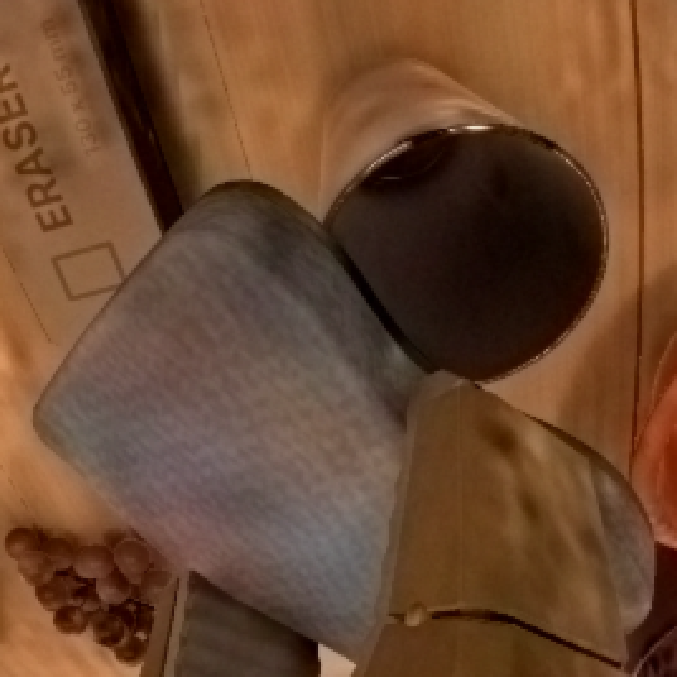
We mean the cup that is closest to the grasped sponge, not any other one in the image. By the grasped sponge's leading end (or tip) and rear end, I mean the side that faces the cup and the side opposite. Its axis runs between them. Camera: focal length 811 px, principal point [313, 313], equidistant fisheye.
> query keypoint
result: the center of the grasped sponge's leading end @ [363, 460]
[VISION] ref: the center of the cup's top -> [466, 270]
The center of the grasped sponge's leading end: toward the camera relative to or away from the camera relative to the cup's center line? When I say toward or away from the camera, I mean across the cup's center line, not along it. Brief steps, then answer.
Leading end at [363, 460], cup at [466, 270]
Gap along the axis ≈ 49.2 mm
Pushed straight on, it lands at [335, 319]
Its miss has a component of 4.7 px away from the camera
Scale that way ≈ 3.43 px/mm
Offset = 4.7 / 3.43 = 1.4 mm
=> Away
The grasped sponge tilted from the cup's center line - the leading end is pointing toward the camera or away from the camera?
Away
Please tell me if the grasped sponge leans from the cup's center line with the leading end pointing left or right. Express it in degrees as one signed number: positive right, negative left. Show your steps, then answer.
Leading end at [363, 460]
20 mm back along its center line: [341, 535]
If it were straight, that would be at [378, 538]
The difference has a component of 34.3 px left
At about 5.61 px/mm, that's 34.3 / 5.61 = 6.1 mm
Its rear end leans asin(6.1 / 20) = 18° that way, so its leading end points right
=> 18
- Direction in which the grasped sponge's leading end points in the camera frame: [0.24, -0.53, 0.81]
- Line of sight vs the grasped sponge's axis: 44 deg
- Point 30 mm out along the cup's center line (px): [501, 343]
